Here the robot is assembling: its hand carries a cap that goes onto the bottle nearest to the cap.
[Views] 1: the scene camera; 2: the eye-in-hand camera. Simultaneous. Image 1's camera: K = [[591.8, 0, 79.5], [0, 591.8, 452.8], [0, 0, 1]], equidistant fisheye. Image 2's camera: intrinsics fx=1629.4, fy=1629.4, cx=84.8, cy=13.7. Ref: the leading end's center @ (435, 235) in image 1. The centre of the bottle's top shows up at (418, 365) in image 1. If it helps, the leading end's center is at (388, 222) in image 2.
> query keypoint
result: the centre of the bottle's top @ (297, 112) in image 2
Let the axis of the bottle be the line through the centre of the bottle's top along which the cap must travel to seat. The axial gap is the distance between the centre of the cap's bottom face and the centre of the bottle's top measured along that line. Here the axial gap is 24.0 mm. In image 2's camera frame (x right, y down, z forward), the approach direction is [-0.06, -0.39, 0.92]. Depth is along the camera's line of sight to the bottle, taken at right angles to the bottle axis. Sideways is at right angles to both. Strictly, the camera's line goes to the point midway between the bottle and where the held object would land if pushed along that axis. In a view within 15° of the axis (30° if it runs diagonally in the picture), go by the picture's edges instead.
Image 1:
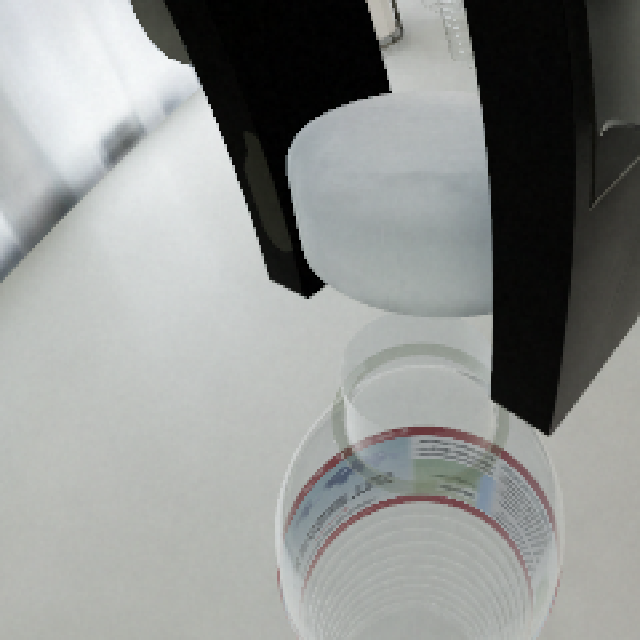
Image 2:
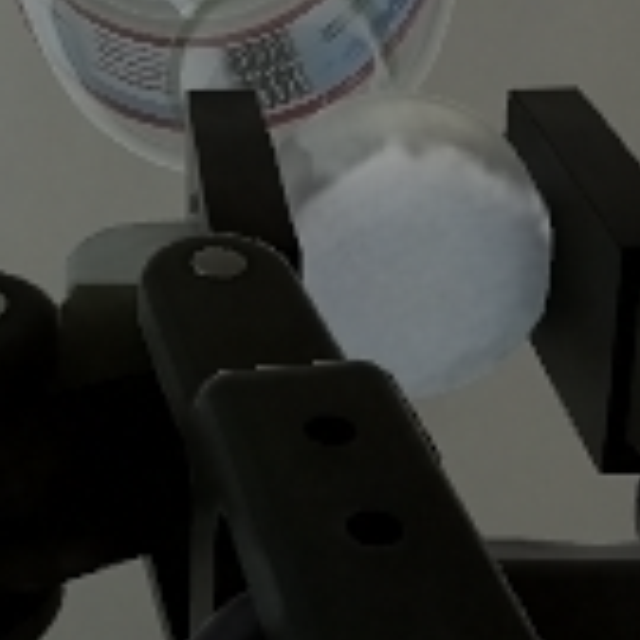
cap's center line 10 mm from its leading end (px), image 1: (425, 145)
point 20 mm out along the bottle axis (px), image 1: (405, 247)
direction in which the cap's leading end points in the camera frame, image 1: [0.40, 0.63, 0.66]
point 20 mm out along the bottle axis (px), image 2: (332, 200)
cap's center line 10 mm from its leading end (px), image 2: (408, 267)
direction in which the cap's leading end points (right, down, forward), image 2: [-0.01, -0.30, 0.95]
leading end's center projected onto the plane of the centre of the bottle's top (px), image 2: (339, 114)
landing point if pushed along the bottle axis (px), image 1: (444, 385)
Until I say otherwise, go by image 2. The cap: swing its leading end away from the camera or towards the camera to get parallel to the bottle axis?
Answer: towards
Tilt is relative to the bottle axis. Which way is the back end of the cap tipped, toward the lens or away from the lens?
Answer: Toward the lens
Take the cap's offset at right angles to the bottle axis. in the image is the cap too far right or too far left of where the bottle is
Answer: too far right
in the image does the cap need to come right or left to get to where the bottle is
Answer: left
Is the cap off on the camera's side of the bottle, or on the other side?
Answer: the other side
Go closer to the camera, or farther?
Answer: Closer.
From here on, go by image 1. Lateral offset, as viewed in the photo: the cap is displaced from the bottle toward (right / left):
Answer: Right
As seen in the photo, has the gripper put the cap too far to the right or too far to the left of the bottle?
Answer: It has put it too far to the right.
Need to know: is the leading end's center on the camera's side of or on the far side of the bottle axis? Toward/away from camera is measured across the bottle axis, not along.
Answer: camera's side
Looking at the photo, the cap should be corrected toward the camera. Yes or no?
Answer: No
